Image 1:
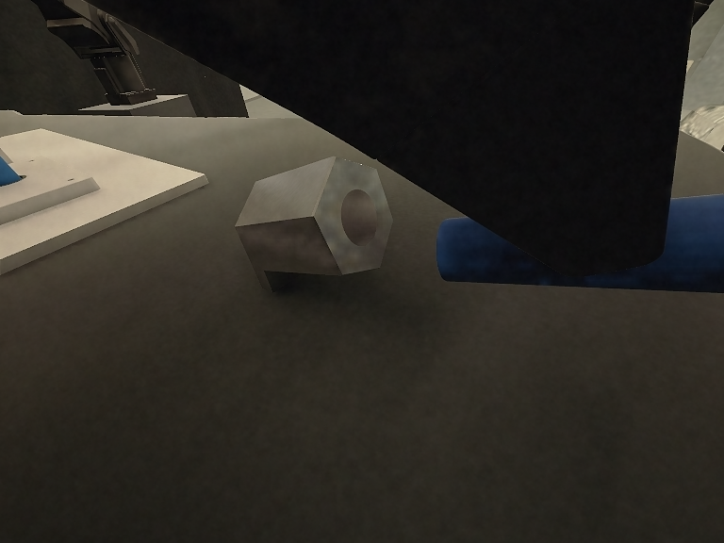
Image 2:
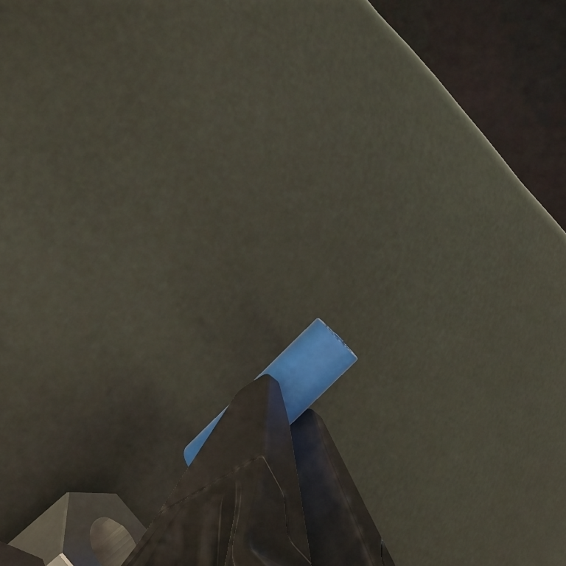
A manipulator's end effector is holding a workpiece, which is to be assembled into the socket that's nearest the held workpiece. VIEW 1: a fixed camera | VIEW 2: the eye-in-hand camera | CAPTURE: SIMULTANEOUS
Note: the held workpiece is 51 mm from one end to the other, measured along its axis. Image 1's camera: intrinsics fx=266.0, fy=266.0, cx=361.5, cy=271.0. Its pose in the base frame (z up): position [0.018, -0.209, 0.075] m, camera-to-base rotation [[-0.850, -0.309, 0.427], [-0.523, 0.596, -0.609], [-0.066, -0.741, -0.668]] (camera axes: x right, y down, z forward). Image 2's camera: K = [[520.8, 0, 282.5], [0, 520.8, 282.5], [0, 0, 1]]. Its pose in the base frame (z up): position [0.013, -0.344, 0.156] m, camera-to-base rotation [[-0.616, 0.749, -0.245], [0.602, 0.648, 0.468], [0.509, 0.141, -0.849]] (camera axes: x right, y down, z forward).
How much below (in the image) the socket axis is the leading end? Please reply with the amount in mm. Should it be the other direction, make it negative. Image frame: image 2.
-0.5
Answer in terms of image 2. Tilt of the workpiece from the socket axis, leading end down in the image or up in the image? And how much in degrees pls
Down, 4°
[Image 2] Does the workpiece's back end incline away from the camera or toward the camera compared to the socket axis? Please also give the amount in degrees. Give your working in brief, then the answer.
If it were straight, the workpiece would be seen about 67° from end-on
It's seen about 67° from end-on
Its back end leans 67 - 67 = 0°
So: 0°
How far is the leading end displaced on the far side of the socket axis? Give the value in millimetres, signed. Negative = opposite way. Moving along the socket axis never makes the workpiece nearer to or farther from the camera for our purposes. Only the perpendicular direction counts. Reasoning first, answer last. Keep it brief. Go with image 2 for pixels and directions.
Image 2: leading end at (201, 471), socket at (115, 547)
Image 1: leading end at (442, 250), socket at (360, 218)
Let g be the gap along the axis, d the offset away from image 2's camera, and s the offset downward in image 2
s ≈ -0.5 mm
In image 2 it looks 26.2 mm out along the axis: 0.84 g + 0.54 d = 26.2
In image 1 it looks 9.5 mm across the axis (down is positive): 0.97 d - 0.24 s = 9.5
Solving: g = 25.0 mm, d = 9.7 mm
So: +9.7
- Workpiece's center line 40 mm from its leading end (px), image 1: (707, 245)
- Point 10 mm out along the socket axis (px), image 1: (389, 215)
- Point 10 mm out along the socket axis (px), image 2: (145, 521)
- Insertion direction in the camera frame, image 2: [-0.75, 0.66, 0.06]
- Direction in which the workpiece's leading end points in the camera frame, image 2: [-0.71, 0.70, 0.06]
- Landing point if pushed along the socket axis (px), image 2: (131, 531)
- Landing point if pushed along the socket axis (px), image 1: (360, 251)
